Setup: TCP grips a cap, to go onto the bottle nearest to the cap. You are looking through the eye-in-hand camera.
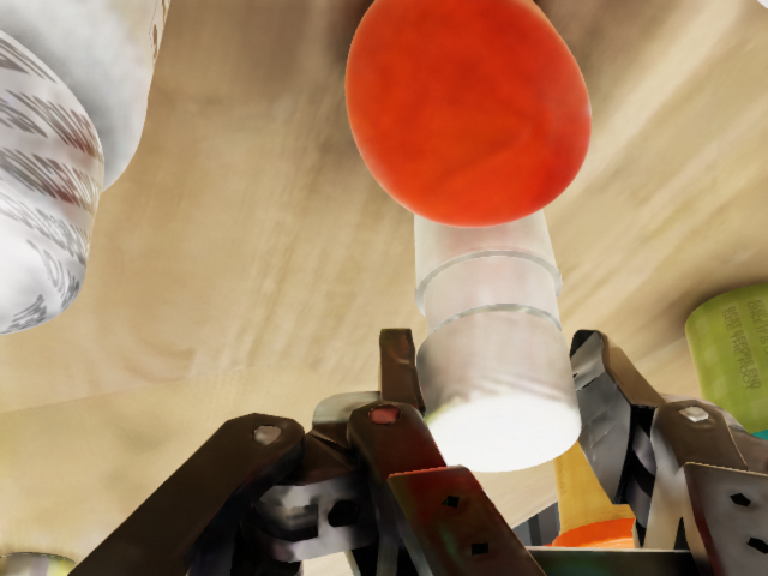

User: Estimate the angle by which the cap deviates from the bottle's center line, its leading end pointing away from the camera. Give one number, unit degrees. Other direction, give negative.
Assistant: 5

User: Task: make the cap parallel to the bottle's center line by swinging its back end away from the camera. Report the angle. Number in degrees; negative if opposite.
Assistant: 5
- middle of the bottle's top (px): (494, 340)
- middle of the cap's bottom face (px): (491, 357)
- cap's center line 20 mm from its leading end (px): (502, 439)
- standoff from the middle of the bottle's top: 3.7 mm
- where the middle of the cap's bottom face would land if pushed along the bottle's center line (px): (489, 342)
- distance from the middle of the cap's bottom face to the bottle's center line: 1.2 mm
